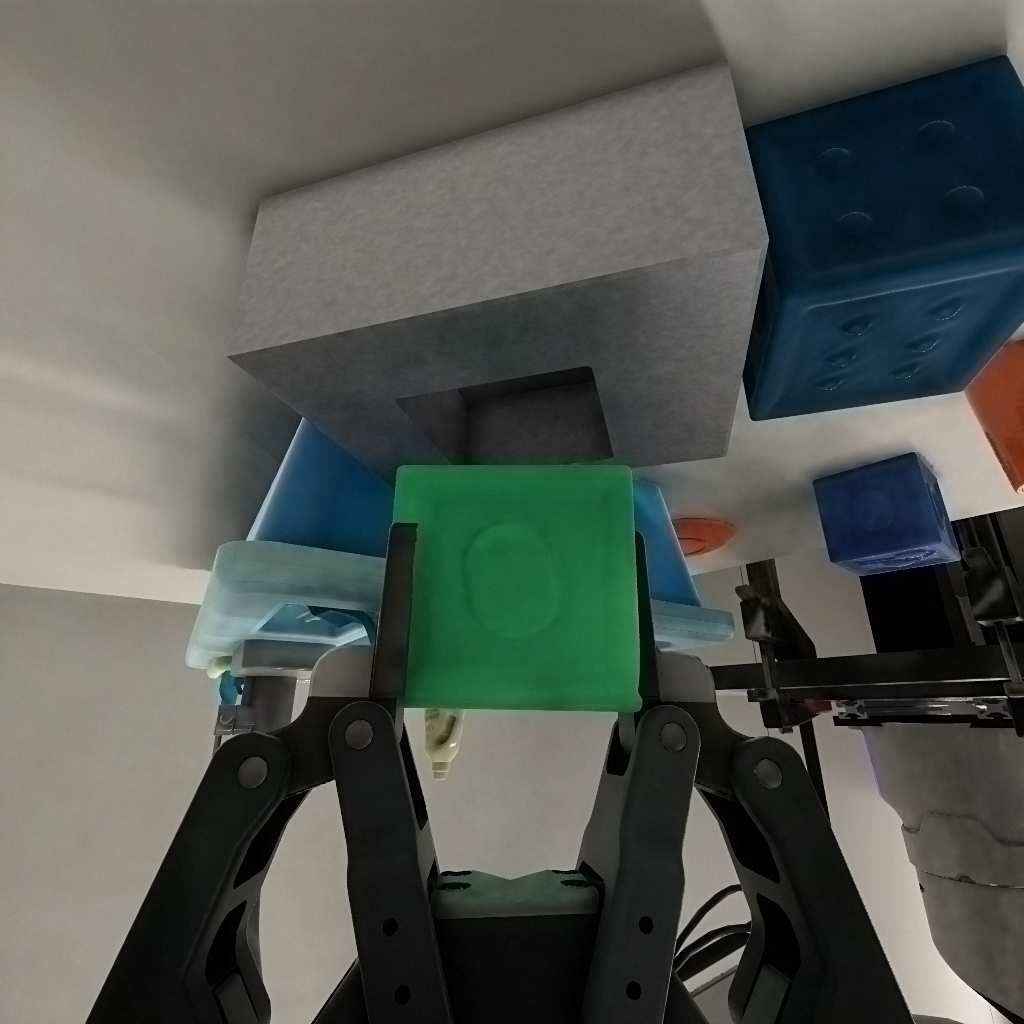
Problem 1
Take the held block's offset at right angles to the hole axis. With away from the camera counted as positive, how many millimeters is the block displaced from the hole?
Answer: -9 mm
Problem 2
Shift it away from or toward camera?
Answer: Away
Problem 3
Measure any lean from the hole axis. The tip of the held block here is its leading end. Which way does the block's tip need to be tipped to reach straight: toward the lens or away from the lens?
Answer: Away from the lens, by 4°.
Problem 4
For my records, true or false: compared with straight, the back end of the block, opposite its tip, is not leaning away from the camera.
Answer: False
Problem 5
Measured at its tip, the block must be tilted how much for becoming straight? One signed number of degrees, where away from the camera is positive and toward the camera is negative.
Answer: +4°
